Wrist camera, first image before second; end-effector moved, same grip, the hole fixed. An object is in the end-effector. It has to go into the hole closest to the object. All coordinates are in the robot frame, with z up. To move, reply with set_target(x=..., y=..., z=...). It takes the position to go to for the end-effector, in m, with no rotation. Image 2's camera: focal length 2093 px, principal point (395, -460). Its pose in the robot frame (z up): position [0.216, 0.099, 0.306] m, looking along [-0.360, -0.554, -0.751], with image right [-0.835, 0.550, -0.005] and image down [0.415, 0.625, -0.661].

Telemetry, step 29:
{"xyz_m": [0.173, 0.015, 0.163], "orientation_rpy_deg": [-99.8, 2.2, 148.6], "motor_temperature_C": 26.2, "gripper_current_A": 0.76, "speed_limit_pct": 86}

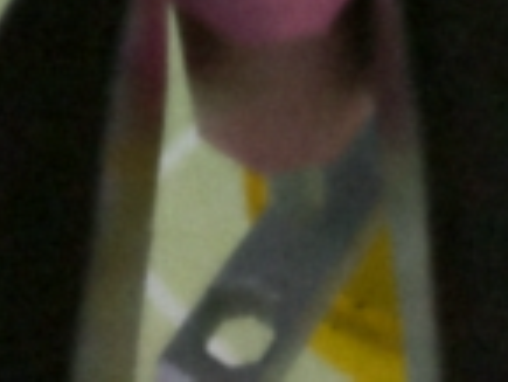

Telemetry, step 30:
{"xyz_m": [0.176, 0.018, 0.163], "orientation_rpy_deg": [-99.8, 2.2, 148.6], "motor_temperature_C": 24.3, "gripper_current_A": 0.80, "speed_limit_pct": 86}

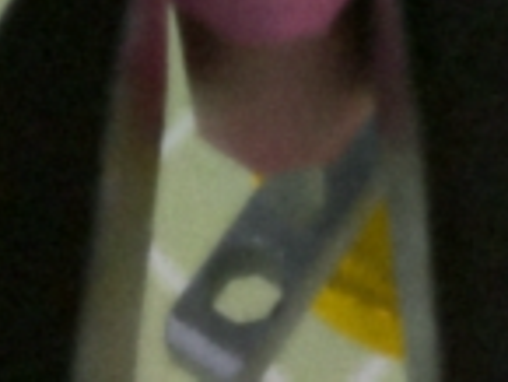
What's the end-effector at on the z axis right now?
0.163 m
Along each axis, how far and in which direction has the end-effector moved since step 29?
[0.003, 0.003, 0.000]
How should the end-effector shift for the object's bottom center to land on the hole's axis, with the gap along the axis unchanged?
set_target(x=0.183, y=0.020, z=0.163)
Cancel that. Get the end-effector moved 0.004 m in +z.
set_target(x=0.176, y=0.018, z=0.167)
